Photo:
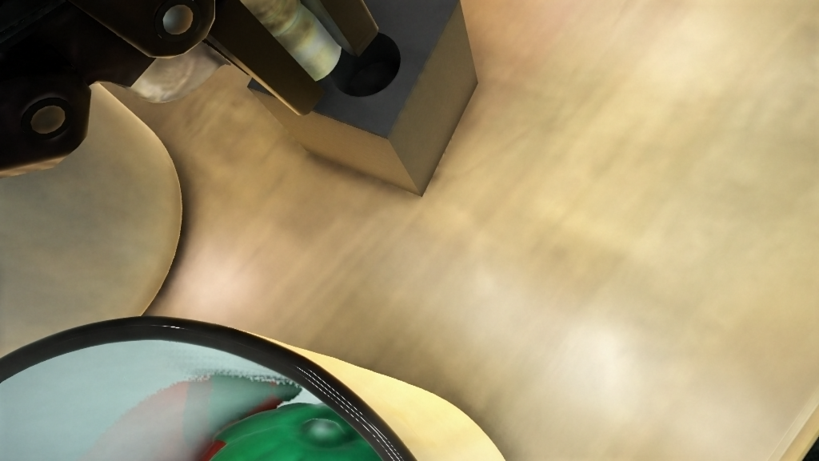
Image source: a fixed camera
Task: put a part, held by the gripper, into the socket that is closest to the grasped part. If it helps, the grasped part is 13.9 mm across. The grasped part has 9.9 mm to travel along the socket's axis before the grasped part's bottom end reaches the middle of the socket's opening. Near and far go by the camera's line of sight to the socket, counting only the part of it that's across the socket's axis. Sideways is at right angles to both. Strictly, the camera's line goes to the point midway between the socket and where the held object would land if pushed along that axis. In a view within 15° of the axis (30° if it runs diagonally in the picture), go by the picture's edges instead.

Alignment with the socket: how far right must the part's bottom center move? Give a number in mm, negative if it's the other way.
8
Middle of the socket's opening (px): (364, 63)
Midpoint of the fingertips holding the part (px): (308, 47)
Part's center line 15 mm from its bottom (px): (274, 12)
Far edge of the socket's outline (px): (348, 37)
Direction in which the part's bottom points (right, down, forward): [0.32, 0.25, 0.92]
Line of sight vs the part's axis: 41 degrees
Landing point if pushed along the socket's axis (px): (329, 79)
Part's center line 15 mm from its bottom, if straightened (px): (282, 8)
